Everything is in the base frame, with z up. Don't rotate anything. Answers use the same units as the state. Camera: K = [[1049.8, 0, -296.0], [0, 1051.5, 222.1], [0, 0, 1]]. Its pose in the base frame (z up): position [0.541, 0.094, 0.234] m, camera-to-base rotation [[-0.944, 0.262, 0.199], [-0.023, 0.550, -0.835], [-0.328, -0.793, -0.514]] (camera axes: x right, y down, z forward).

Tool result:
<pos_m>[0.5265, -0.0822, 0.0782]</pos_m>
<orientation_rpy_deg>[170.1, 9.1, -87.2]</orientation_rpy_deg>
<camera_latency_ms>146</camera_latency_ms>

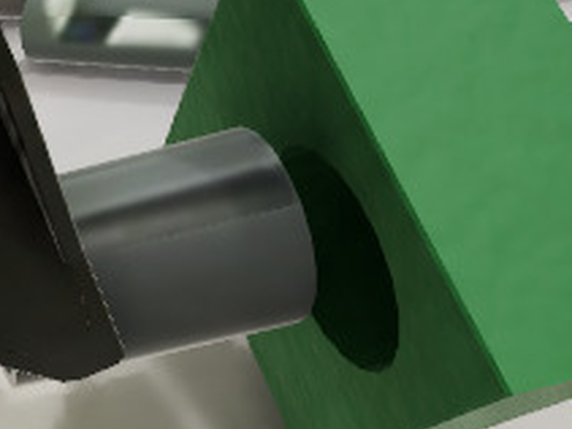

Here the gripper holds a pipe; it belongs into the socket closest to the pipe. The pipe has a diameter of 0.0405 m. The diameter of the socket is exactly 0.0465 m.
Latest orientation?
[170.1, 9.1, -87.2]
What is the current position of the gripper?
[0.5265, -0.0822, 0.0782]
